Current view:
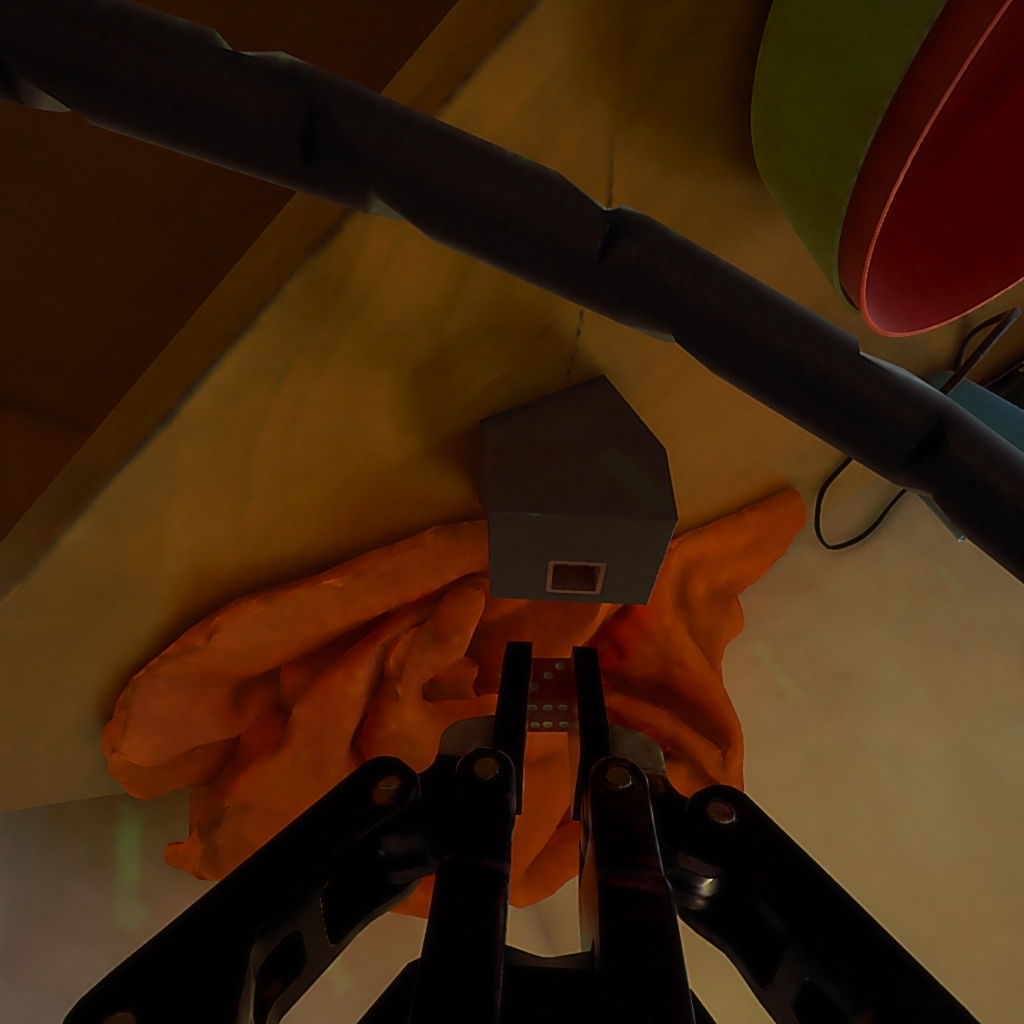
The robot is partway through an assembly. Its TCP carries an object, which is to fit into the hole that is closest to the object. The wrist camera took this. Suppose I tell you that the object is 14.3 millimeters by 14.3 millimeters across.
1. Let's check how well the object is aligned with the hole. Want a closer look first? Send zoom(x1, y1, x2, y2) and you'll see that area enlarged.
zoom(430, 510, 690, 770)
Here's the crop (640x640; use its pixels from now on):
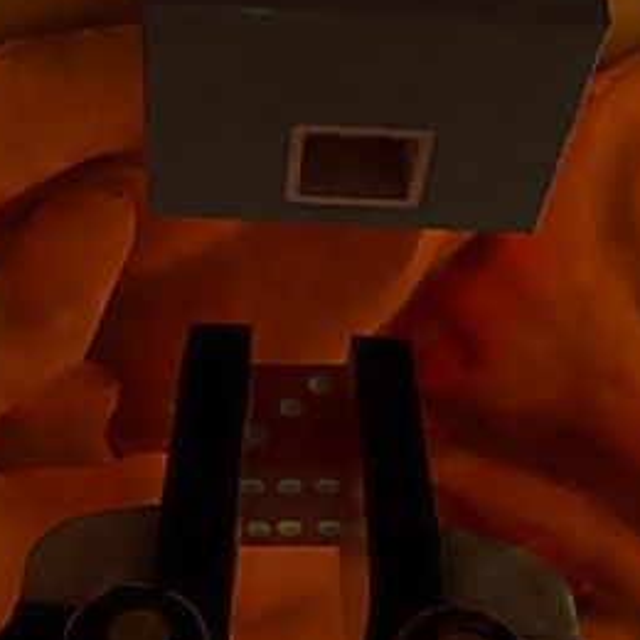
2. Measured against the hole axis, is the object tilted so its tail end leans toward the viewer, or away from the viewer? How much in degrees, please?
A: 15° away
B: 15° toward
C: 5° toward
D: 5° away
B
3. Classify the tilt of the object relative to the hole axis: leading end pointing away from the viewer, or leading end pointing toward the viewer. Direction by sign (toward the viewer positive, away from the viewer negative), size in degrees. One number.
-15
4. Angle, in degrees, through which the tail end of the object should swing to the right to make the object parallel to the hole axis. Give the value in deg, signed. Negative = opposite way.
0
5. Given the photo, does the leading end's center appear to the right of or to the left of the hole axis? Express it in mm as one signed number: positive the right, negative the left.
-8
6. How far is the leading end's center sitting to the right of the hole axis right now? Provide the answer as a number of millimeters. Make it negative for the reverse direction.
-8
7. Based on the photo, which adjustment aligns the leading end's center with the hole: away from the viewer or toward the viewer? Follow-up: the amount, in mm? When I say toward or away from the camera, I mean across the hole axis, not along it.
Away, 3 mm
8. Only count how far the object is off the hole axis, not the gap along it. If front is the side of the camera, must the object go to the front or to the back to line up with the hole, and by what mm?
To the back, 3 mm.
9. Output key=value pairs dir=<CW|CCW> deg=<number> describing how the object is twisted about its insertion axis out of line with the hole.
dir=CCW deg=6
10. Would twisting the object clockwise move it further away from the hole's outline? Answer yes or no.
No
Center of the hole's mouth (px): (357, 167)
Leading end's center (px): (292, 403)
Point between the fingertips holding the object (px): (291, 397)
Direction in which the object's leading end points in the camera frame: [0.06, -0.57, 0.82]
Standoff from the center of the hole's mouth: 34 mm
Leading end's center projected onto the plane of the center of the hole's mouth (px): (294, 154)
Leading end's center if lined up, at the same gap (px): (363, 415)
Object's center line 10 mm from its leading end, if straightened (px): (291, 488)
